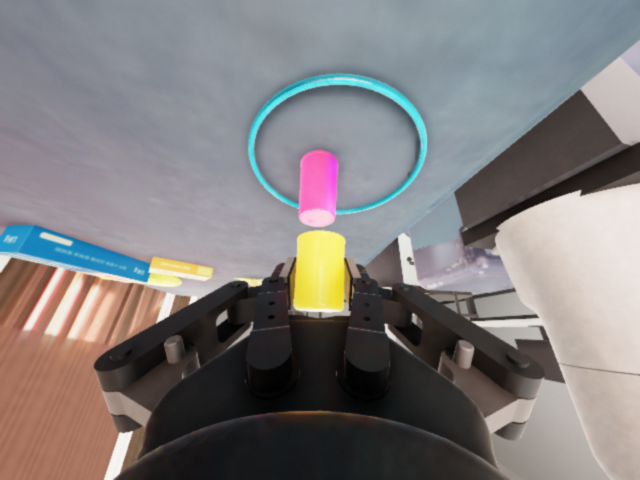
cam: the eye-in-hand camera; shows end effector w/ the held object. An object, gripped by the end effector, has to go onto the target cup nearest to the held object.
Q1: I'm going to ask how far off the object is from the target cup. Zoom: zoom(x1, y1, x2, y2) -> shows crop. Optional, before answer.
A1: zoom(250, 170, 410, 330)
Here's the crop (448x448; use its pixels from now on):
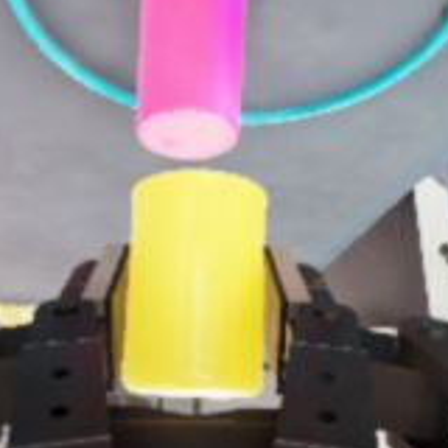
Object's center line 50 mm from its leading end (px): (192, 387)
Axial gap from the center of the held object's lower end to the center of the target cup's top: 1.4 cm
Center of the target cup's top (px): (187, 138)
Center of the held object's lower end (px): (199, 198)
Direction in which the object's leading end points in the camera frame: [0.04, -0.92, 0.39]
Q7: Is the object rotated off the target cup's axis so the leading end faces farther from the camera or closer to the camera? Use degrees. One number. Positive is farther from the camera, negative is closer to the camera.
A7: -1
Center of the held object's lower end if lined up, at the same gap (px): (185, 185)
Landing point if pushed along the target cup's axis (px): (200, 153)
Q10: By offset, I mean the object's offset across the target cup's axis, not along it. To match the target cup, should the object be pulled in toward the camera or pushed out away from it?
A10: Pulled in
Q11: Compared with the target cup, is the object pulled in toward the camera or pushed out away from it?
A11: Pushed out
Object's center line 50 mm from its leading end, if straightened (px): (192, 387)
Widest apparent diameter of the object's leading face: 134 px
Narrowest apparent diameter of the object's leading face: 52 px
